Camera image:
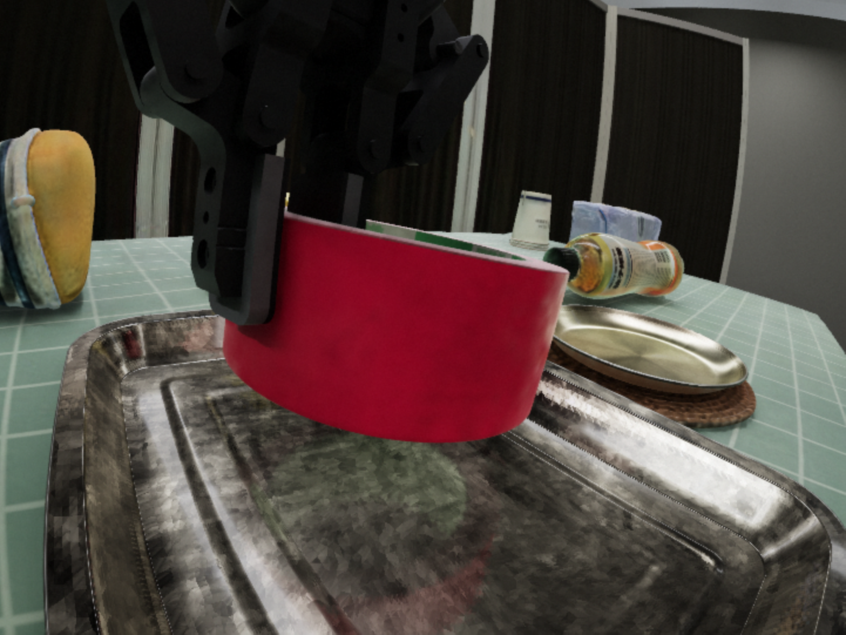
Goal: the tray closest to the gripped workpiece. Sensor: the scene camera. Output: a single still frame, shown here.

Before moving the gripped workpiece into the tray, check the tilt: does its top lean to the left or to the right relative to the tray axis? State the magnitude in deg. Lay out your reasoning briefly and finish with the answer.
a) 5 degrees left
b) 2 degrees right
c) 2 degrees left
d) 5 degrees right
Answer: Leading end at [379, 362]
30 mm back along its center line: [397, 273]
If it were straight, that would be at [388, 272]
The difference has a component of 8.9 px to the right
At about 3.21 px/mm, that's 8.9 / 3.21 = 2.8 mm
Its top leans asin(2.8 / 30) = 5° that way, so its leading end points to the left
=> d
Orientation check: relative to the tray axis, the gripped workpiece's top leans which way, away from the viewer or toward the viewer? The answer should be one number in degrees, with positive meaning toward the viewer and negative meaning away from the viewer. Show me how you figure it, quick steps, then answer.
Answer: If it were straight, the gripped workpiece would be seen about 67° from end-on
It's seen about 71° from end-on
Its top leans 71 - 67 = 4° away from the viewer, so its leading end points toward the viewer
=> -4
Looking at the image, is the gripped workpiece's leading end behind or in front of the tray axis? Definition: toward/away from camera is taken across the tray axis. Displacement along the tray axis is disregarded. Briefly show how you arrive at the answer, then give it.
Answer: Leading end at [379, 362], tray at [397, 440]
Gap along the axis ≈ 10.9 mm
Pushed straight in, it lands at [376, 391]
Its miss has a component of 45.6 px away from the viewer
Scale that way ≈ 1.6 px/mm
Offset = 45.6 / 1.6 = 28.5 mm
=> Behind
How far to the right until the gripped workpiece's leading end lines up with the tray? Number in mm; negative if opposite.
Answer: +8.2
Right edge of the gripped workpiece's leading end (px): [526, 389]
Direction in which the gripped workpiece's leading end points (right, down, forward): [-0.20, 0.96, 0.19]
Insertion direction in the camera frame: [-0.11, 0.96, 0.26]
